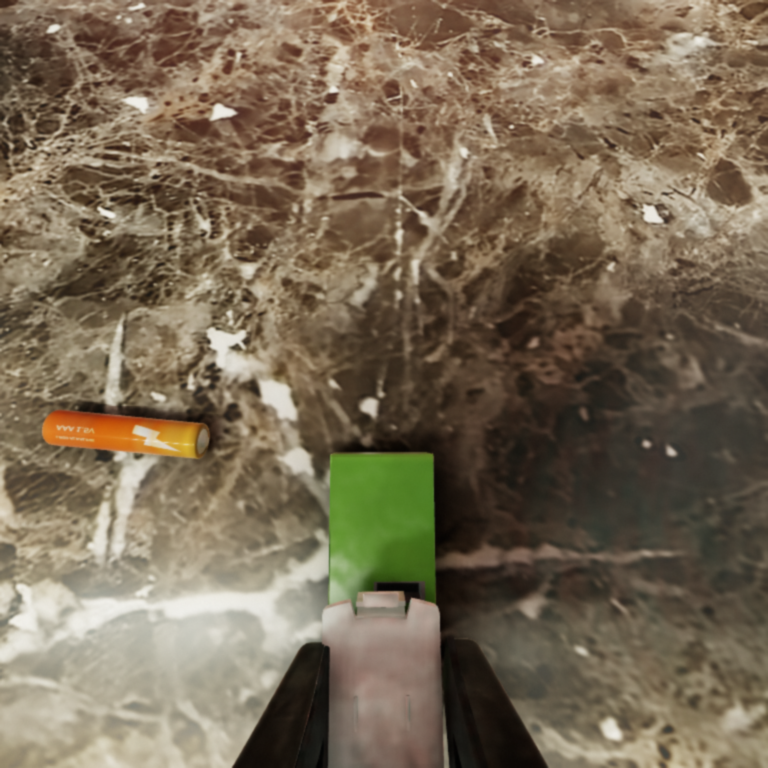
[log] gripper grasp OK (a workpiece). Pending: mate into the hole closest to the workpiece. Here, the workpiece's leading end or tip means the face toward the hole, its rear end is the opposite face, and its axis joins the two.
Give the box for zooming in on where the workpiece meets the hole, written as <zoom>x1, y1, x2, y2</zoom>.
<zoom>310, 510, 450, 650</zoom>
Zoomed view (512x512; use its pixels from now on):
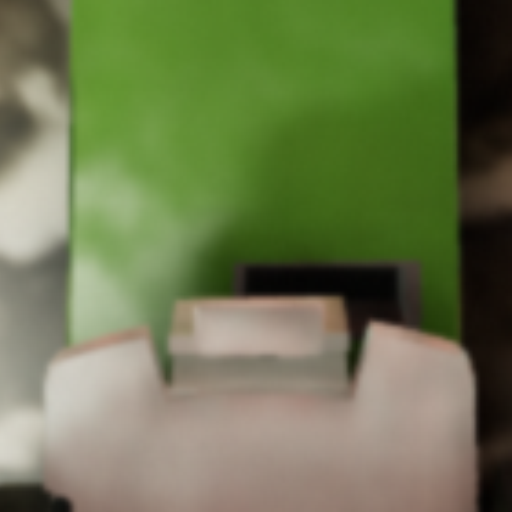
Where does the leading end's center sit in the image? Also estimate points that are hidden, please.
(259, 308)
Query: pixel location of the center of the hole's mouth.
(327, 300)
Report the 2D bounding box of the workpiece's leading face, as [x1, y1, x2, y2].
[177, 290, 341, 326]
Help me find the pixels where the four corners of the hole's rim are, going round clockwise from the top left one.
(246, 268), (407, 266), (407, 332), (246, 334)
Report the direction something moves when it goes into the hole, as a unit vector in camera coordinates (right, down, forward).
[-0.03, 0.13, 0.99]
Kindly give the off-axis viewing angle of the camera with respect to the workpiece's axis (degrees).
19
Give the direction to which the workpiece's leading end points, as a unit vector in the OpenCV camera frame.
[-0.01, 0.14, 0.99]
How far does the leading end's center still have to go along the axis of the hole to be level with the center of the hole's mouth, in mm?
11.0 mm
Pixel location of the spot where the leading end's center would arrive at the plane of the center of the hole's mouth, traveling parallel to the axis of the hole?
(255, 250)
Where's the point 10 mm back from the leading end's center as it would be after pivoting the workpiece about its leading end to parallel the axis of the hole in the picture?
(263, 374)
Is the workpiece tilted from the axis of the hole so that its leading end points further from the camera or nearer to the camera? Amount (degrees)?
1 deg further
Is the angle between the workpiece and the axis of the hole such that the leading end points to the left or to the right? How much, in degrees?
1 deg right
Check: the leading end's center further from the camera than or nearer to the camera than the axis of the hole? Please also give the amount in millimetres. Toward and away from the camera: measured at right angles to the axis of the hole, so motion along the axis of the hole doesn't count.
4.0 mm nearer
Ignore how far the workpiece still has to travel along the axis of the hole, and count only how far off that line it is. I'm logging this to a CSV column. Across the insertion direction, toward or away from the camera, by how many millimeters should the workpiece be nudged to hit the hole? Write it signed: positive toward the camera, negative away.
-4.0
